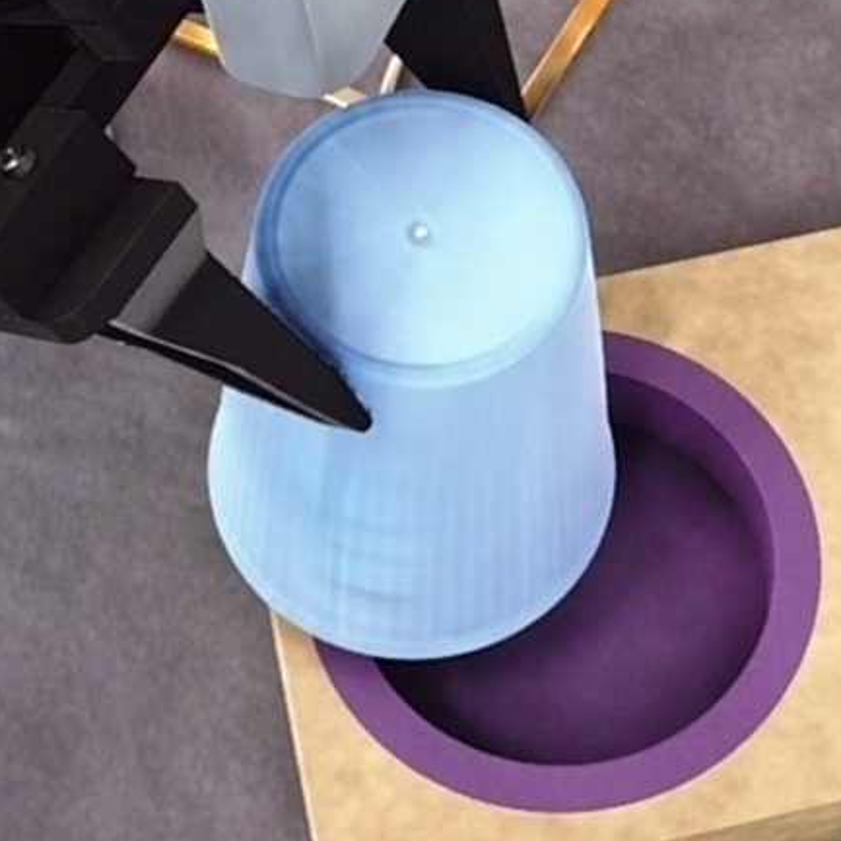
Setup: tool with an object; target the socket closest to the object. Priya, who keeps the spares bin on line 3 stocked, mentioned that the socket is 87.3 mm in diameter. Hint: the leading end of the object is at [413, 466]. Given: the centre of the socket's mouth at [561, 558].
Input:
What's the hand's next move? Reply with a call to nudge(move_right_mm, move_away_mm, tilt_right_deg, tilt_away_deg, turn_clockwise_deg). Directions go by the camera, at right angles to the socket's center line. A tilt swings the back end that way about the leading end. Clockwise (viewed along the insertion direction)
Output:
nudge(28.5, -22.5, -4, 2, 0)
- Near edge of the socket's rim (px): [586, 764]
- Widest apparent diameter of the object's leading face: 405 px
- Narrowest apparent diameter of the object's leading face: 374 px
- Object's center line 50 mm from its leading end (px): [415, 368]
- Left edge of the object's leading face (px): [209, 482]
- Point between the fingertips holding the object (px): [436, 284]
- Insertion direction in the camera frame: [0.01, 0.46, 0.89]
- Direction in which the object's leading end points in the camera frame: [-0.07, 0.42, 0.90]
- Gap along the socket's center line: 4.0 mm
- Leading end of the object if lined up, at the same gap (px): [561, 551]
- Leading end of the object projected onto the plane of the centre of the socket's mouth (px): [414, 473]
